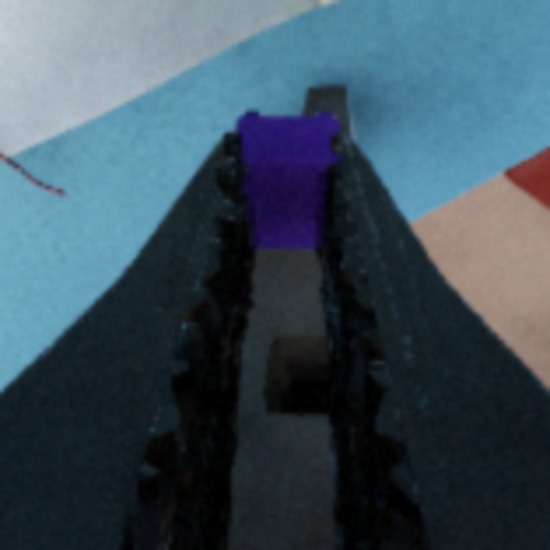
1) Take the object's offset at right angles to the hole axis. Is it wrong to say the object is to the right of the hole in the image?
No
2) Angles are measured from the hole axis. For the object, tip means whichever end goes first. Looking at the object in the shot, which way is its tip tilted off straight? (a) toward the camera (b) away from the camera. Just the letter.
b
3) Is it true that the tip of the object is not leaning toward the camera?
Yes
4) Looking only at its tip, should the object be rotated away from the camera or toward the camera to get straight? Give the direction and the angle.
Toward the camera, 13°
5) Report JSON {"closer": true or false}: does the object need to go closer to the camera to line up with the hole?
{"closer": true}
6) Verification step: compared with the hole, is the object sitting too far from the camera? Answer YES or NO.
YES
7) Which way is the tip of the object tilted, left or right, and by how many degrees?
Left, 7 degrees
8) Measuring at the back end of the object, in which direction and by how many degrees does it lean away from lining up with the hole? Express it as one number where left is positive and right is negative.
-7°
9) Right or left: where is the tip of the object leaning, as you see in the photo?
left
